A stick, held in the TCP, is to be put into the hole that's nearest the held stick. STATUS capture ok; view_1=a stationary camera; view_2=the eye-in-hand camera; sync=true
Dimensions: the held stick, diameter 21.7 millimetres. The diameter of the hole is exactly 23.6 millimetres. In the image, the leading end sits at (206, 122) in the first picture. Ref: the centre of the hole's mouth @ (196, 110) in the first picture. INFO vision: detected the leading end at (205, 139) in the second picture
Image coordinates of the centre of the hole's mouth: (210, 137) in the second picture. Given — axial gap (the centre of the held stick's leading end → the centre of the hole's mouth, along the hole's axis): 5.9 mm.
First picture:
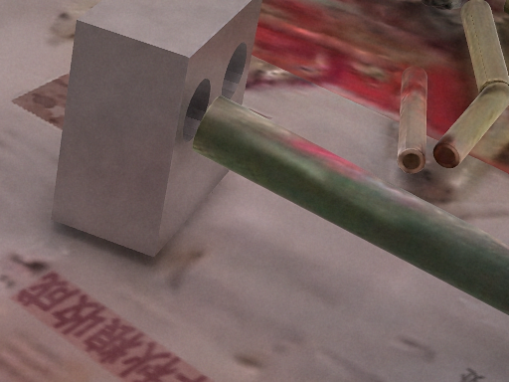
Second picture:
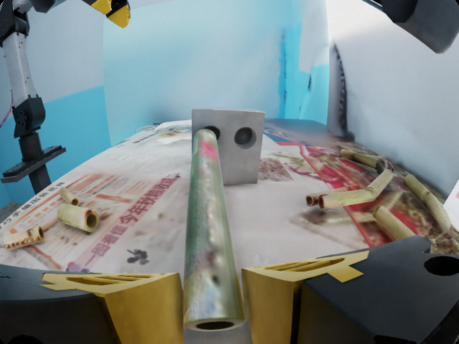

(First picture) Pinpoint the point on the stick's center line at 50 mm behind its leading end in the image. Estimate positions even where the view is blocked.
(332, 188)

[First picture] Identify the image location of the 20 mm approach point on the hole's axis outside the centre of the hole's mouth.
(248, 128)

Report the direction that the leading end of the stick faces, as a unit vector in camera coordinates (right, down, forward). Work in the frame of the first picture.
[-0.88, -0.46, 0.14]

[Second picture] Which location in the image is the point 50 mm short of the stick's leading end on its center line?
(205, 164)

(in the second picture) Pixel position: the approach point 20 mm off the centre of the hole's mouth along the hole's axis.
(210, 141)

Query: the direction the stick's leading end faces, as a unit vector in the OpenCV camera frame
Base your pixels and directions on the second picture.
[-0.12, -0.53, 0.84]

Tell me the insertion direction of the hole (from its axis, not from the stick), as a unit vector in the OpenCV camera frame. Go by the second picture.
[-0.14, -0.39, 0.91]

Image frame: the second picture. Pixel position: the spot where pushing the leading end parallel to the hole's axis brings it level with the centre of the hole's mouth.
(205, 137)

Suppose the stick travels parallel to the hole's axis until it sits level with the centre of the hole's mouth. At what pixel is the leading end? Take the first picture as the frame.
(191, 117)

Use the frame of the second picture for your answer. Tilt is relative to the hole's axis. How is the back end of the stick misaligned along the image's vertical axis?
Tilted down

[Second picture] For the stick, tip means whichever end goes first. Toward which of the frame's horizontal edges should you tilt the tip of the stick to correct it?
Toward the bottom edge

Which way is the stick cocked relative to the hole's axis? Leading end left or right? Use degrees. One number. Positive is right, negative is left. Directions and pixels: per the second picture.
1

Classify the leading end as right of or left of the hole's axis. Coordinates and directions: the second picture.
left

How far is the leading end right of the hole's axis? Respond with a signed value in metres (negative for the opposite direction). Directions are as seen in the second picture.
-0.0051

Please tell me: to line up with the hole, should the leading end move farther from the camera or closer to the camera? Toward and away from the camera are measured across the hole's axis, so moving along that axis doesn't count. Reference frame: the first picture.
farther
